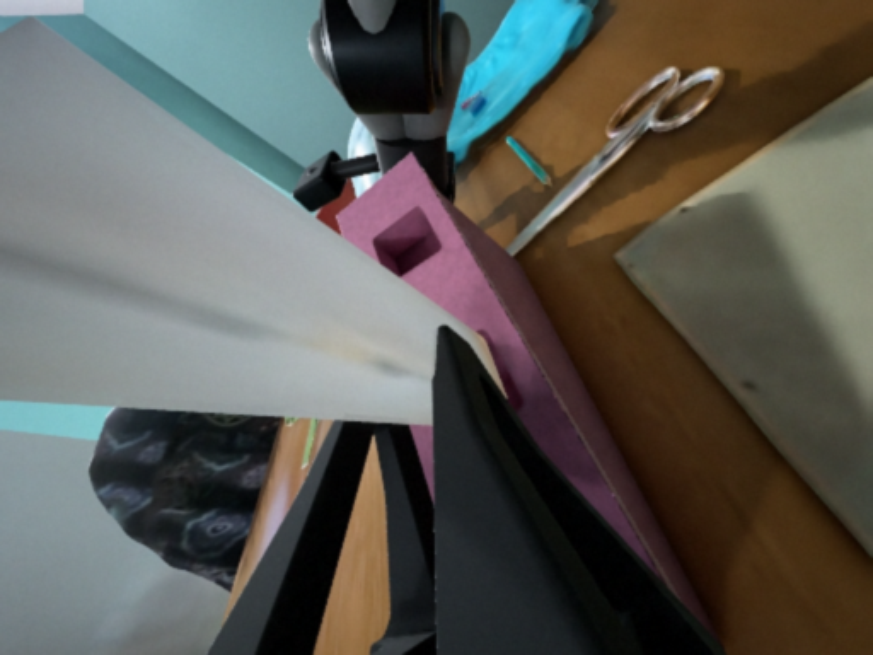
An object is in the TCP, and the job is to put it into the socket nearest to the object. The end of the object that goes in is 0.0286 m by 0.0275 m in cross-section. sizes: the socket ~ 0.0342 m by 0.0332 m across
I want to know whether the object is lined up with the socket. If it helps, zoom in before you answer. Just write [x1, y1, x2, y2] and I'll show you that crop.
[80, 200, 530, 650]
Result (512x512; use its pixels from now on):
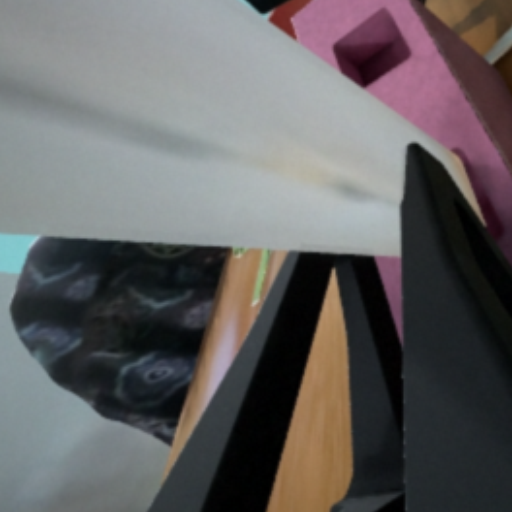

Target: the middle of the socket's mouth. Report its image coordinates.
(439, 207)

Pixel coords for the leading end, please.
(436, 206)

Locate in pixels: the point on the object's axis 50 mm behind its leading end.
(329, 165)

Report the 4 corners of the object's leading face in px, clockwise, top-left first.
(393, 184), (458, 152), (489, 232), (412, 262)

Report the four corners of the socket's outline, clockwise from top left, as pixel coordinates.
(384, 186), (459, 142), (507, 233), (417, 276)

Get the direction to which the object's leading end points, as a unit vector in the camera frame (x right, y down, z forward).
[0.53, 0.32, 0.79]

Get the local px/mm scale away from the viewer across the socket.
2.7

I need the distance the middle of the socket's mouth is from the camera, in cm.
11.3 cm

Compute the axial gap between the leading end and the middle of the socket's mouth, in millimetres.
3.7 mm

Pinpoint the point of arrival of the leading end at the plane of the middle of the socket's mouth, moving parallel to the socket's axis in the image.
(440, 207)

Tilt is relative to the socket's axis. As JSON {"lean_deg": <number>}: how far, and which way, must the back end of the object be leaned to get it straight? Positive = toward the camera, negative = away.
{"lean_deg": 6.3}

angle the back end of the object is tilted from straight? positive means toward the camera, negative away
-6.3°

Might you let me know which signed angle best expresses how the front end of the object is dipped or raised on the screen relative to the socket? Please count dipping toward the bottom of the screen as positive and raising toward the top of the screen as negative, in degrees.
+2.5°

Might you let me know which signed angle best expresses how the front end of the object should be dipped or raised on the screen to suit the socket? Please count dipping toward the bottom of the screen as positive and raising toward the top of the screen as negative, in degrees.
-2.5°

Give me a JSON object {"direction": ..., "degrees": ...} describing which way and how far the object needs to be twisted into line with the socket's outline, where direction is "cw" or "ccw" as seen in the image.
{"direction": "ccw", "degrees": 5.1}
